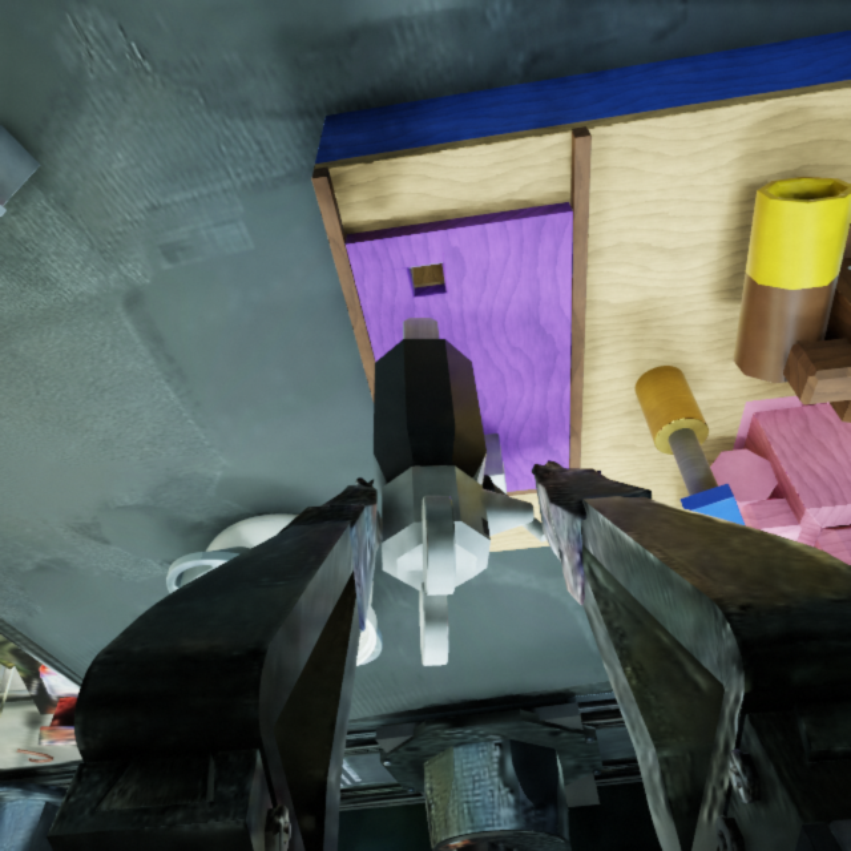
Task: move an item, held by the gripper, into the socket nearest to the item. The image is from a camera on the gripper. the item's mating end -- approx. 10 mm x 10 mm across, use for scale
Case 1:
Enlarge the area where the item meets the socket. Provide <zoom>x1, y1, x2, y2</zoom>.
<zoom>300, 180, 540, 420</zoom>
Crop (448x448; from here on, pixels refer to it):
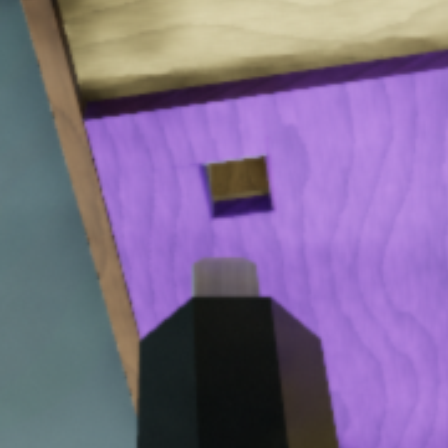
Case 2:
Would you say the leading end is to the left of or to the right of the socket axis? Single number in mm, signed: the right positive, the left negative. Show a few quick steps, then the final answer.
Leading end at (222, 275), socket at (238, 189)
Gap along the axis ≈ 32.5 mm
Pushed straight in, it lands at (219, 166)
Its miss has a component of 17.9 px to the left
Scale that way ≈ 5.56 px/mm
Offset = 17.9 / 5.56 = 3.2 mm
So: -3.2
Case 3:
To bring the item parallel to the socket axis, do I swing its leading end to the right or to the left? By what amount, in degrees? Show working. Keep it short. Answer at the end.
Leading end at (222, 275)
30 mm back along its center line: (231, 394)
If it were straight, that would be at (226, 401)
The difference has a component of 5.2 px to the right
At about 7.03 px/mm, that's 5.2 / 7.03 = 0.7 mm
Its tail end leans asin(0.7 / 30) = 1° that way, so its leading end points to the left
So: Right, 1°
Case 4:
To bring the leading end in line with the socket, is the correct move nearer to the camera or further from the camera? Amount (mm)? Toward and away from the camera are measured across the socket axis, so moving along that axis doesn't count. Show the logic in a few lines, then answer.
Leading end at (222, 275), socket at (238, 189)
Gap along the axis ≈ 32.5 mm
Pushed straight in, it lands at (219, 166)
Its miss has a component of 23.3 px nearer to the camera
Scale that way ≈ 4.8 px/mm
Offset = 23.3 / 4.8 = 4.9 mm
So: Further, 4.9 mm
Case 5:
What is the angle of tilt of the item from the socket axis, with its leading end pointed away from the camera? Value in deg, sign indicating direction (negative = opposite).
+2
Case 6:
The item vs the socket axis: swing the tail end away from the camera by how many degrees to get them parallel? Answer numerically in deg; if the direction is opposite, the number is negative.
+2
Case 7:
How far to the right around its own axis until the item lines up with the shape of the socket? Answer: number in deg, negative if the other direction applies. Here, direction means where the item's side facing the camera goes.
-10
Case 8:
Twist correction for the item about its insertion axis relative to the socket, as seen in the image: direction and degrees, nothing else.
counterclockwise 10°
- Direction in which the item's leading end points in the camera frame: [-0.05, -0.68, 0.74]
